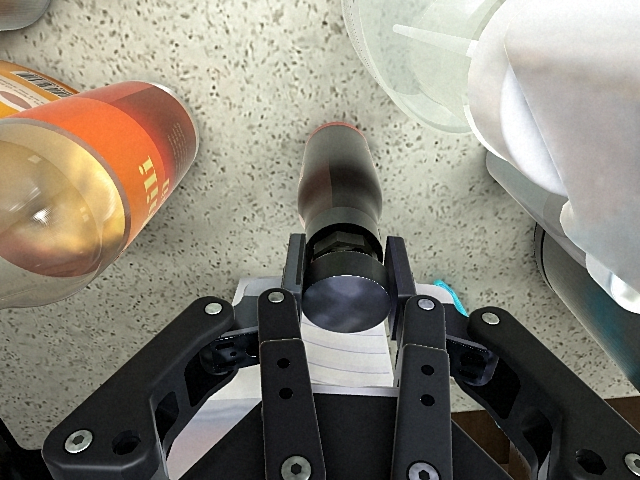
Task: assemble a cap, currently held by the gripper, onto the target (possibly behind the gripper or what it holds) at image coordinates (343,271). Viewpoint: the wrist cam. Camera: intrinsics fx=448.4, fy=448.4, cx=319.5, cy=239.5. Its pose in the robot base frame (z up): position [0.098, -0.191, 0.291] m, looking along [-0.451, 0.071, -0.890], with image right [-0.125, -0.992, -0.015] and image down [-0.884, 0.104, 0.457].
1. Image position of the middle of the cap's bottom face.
x=345, y=280

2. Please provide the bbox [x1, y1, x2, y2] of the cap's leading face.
[302, 249, 389, 308]

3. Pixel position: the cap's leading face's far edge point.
x=348, y=308

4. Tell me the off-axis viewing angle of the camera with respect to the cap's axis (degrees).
47

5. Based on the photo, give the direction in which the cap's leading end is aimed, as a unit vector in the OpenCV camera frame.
[0.04, -0.67, 0.74]

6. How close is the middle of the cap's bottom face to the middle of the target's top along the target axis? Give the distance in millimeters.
6.5 mm

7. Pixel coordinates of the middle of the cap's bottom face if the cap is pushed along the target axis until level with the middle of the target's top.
x=345, y=271

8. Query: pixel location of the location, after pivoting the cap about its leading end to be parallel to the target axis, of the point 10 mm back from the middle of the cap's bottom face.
x=346, y=296

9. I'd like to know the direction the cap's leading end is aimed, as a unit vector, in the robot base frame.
[0.26, -0.06, -0.96]

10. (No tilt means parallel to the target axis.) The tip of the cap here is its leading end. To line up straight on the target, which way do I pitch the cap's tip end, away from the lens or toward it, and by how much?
Away from the lens, 15°

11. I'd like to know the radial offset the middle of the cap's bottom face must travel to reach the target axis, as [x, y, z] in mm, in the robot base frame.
[0.1, 0.5, 0.0]

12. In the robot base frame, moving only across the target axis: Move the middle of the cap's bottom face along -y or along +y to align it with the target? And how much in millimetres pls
0.5 mm +y

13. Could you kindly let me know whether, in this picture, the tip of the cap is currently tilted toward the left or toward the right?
The tip is tilted toward the right.

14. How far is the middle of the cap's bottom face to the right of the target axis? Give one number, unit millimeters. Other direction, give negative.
0.5

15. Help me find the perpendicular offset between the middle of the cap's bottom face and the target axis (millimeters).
0.5
